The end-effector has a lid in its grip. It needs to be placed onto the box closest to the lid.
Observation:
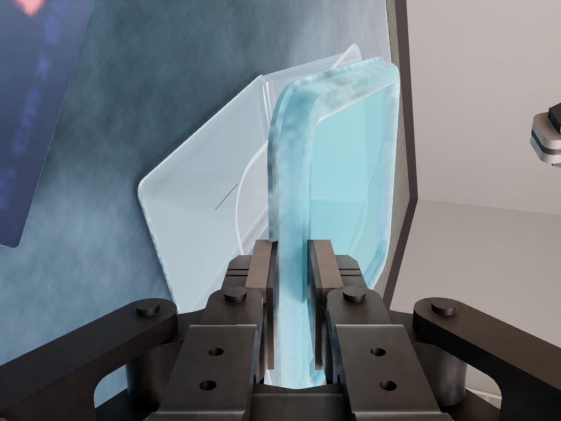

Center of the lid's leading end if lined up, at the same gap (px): (345, 211)
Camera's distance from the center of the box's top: 23.5 cm
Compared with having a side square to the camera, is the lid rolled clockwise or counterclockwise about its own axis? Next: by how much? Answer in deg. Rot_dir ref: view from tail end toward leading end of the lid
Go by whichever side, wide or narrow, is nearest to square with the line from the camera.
Counterclockwise, 20°
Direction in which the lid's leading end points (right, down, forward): [-0.92, -0.12, 0.37]
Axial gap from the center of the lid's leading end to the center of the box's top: 11.1 mm
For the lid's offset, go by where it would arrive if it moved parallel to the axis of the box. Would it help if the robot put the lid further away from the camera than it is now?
Yes
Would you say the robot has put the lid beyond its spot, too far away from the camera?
No
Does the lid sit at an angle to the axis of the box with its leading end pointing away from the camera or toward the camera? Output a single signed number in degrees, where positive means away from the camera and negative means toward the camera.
-1
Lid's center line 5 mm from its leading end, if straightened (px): (351, 207)
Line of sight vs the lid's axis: 75°
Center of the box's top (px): (321, 208)
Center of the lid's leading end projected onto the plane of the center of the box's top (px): (315, 202)
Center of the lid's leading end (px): (340, 206)
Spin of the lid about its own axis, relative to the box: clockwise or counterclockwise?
Clockwise
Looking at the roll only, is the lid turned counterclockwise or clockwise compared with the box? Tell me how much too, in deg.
Clockwise, 16°
